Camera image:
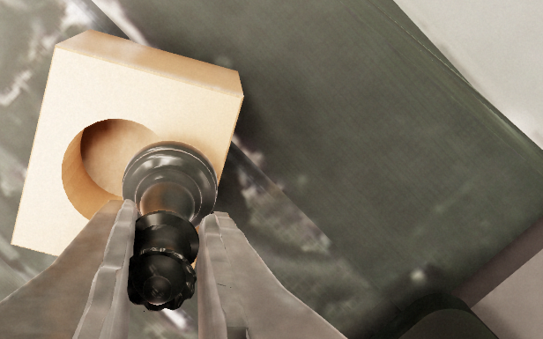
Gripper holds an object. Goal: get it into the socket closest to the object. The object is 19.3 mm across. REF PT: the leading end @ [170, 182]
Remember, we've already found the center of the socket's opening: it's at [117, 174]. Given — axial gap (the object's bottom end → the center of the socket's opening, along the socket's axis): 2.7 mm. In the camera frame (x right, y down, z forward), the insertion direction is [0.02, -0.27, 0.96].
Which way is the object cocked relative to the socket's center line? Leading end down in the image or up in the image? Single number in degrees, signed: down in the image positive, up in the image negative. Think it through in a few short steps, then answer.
Leading end at [170, 182]
30 mm back along its center line: [161, 259]
If it were straight, that would be at [161, 226]
The difference has a component of 33.8 px down in the image
At about 5.6 px/mm, that's 33.8 / 5.6 = 6.0 mm
Its tail end leans asin(6.0 / 30) = 12° that way, so its leading end points up in the image
Answer: -12

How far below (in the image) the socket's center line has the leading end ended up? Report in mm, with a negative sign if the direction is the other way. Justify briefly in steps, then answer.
Leading end at [170, 182], socket at [117, 174]
Gap along the axis ≈ 2.7 mm
Pushed straight in, it lands at [171, 179]
Its miss has a component of 4.6 px down in the image
Scale that way ≈ 4.7 px/mm
Offset = 4.6 / 4.7 = 1.0 mm
Answer: 1.0
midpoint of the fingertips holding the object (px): [164, 200]
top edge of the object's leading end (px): [169, 139]
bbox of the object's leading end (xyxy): [123, 139, 217, 224]
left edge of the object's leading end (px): [123, 182]
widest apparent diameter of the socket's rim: 114 px
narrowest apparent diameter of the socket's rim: 109 px
